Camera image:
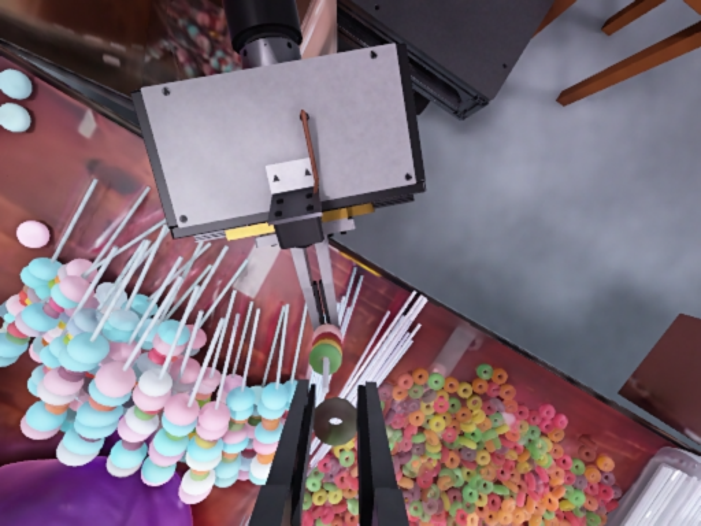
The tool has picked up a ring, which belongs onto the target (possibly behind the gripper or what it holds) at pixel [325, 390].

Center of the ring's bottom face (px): (335, 414)
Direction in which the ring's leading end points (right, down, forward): [-0.01, -0.18, 0.98]
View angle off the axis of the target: 30°
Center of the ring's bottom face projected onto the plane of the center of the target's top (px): (334, 385)
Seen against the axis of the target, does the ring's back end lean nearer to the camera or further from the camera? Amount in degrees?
Further, 1°
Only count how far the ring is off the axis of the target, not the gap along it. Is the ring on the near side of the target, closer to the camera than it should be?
Yes
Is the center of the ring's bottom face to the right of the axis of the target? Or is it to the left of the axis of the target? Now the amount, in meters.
Right, 0.0042 m
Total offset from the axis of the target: 0.0049 m
